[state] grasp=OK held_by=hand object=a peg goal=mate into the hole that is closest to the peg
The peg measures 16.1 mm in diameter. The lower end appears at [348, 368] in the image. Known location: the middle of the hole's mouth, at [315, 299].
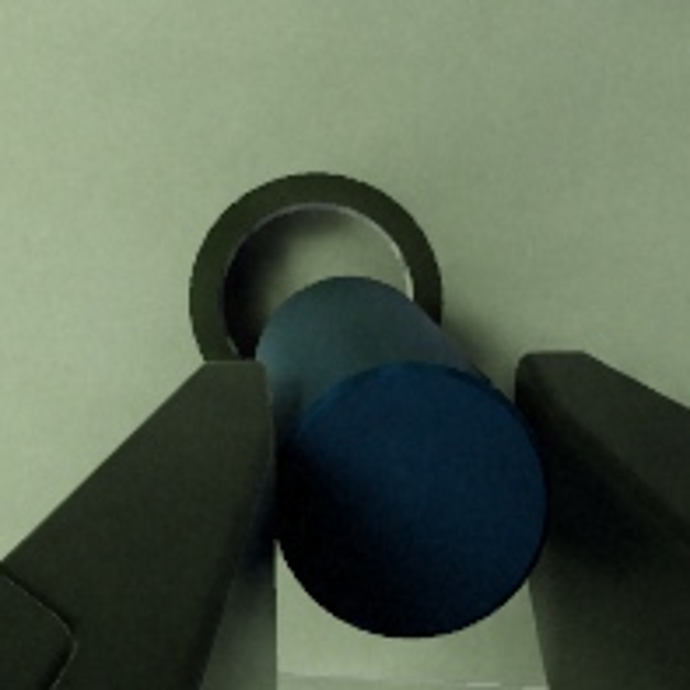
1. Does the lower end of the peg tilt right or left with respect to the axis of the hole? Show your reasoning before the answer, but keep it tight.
Lower end at [348, 368]
30 mm back along its center line: [381, 437]
If it were straight, that would be at [357, 378]
The difference has a component of 24.0 px right
At about 14.68 px/mm, that's 24.0 / 14.68 = 1.6 mm
Its top leans asin(1.6 / 30) = 3° that way, so its lower end points left
Answer: left
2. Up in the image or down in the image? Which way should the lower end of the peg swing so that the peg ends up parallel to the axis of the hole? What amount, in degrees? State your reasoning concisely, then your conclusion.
Lower end at [348, 368]
30 mm back along its center line: [381, 437]
If it were straight, that would be at [357, 378]
The difference has a component of 59.0 px down in the image
At about 14.71 px/mm, that's 59.0 / 14.71 = 4.0 mm
Its top leans asin(4.0 / 30) = 8° that way, so its lower end points up in the image
Answer: down, 8°
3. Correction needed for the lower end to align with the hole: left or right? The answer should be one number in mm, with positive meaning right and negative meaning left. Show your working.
Lower end at [348, 368], hole at [315, 299]
Gap along the axis ≈ 2.5 mm
Pushed straight in, it lands at [347, 367]
Its miss has a component of 32.1 px right
Scale that way ≈ 11.43 px/mm
Offset = 32.1 / 11.43 = 2.8 mm
Answer: -2.8
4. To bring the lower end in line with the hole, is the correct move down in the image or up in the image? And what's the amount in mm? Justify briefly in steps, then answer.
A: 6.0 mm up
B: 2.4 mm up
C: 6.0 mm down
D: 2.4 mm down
Lower end at [348, 368], hole at [315, 299]
Gap along the axis ≈ 2.5 mm
Pushed straight in, it lands at [347, 367]
Its miss has a component of 68.6 px down in the image
Scale that way ≈ 11.43 px/mm
Offset = 68.6 / 11.43 = 6.0 mm
Answer: A
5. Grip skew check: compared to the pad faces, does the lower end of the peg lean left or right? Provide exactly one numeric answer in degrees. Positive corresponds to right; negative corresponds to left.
0
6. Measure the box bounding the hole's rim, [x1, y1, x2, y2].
[217, 201, 414, 397]
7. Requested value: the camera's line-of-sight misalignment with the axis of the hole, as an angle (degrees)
1°
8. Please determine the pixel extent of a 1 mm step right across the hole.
11.4
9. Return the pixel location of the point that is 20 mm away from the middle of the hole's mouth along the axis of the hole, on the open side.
[315, 294]
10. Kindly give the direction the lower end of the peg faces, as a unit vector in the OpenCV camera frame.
[0.00, -0.07, 1.00]
